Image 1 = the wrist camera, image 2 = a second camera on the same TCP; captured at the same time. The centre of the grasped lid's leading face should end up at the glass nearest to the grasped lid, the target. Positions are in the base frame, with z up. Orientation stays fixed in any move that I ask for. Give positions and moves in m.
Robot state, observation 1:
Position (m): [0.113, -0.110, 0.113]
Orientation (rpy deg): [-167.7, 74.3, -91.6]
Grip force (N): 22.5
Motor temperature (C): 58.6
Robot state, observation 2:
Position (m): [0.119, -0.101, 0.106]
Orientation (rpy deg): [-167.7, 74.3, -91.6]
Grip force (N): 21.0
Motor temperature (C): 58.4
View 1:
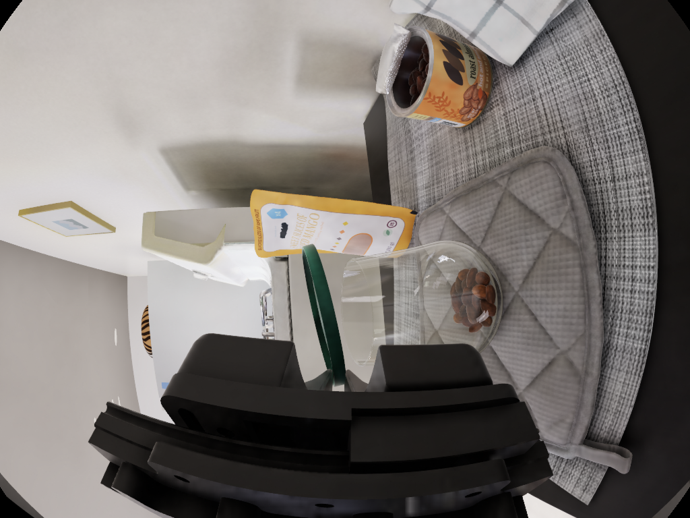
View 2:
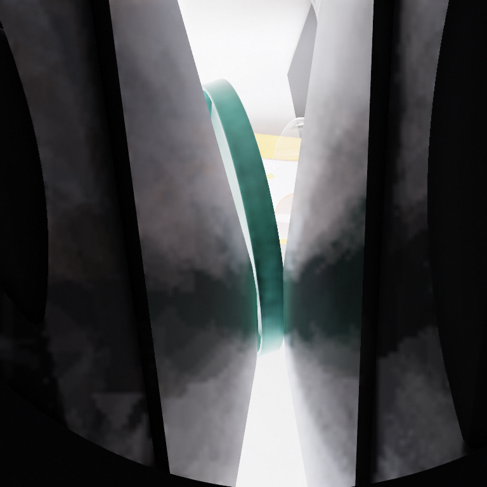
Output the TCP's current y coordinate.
-0.101 m
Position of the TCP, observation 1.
[0.113, -0.110, 0.113]
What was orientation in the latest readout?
[-167.7, 74.3, -91.6]
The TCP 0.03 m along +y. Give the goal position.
[0.119, -0.071, 0.106]
